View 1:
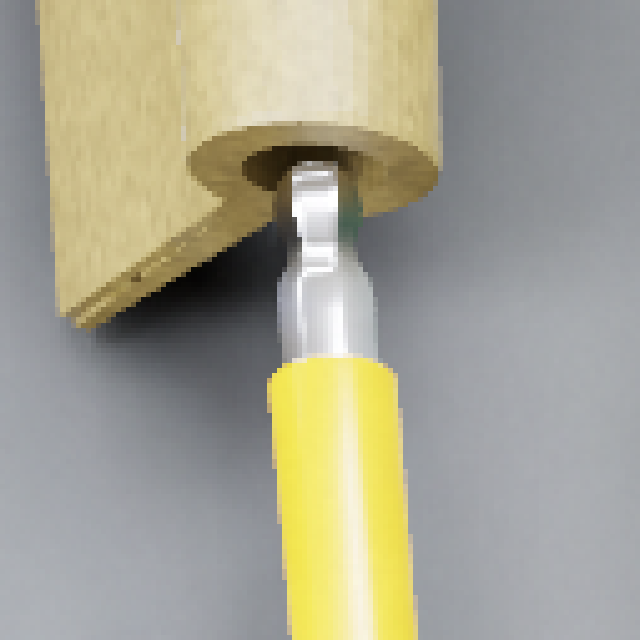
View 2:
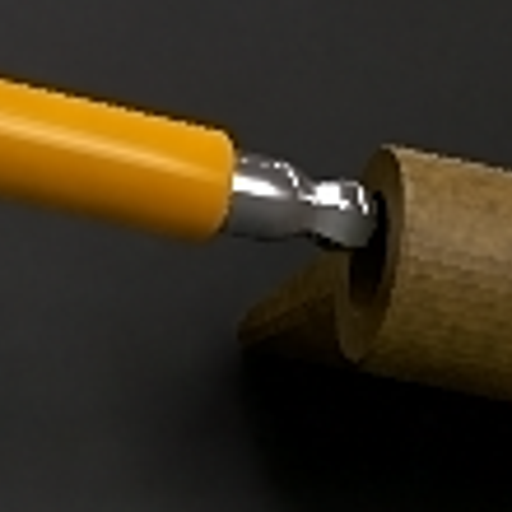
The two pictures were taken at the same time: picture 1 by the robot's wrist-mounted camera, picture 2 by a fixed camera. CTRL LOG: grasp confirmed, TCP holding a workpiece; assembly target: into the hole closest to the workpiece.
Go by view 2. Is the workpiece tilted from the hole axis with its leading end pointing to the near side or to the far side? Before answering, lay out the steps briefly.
If it were straight, the workpiece would be seen about 74° from end-on
It's seen about 69° from end-on
Its back end leans 74 - 69 = 5° to the near side, so its leading end points to the far side
So: Far side

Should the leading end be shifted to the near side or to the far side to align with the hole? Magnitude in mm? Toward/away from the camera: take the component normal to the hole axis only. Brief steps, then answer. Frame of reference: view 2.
View 2: leading end at [367, 222], hole at [368, 252]
View 1: leading end at [314, 173], hole at [314, 172]
Let g be the gap along the axis, d the offset away from view 2's camera, and s the offset downward in view 2
s ≈ -2.0 mm
In view 2 it looks 0.4 mm out along the axis: 0.96 g + 0.28 d = 0.4
In view 1 it looks 0.0 mm across the axis (right is positive): -0.68 d + 0.73 s = 0.0
Solving: g = 1.0 mm, d = -2.1 mm
So: Far side, 2.1 mm

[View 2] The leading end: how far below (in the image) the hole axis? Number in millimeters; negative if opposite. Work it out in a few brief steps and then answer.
Leading end at [367, 222], hole at [368, 252]
Gap along the axis ≈ 1.0 mm
Pushed straight in, it lands at [381, 225]
Its miss has a component of 29.3 px toward the top of the picture
Scale that way ≈ 14.52 px/mm
Offset = 29.3 / 14.52 = 2.0 mm
So: -2.0
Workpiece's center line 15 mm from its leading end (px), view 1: [338, 444]
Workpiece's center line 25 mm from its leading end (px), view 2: [25, 144]
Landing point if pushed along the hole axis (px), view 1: [314, 153]
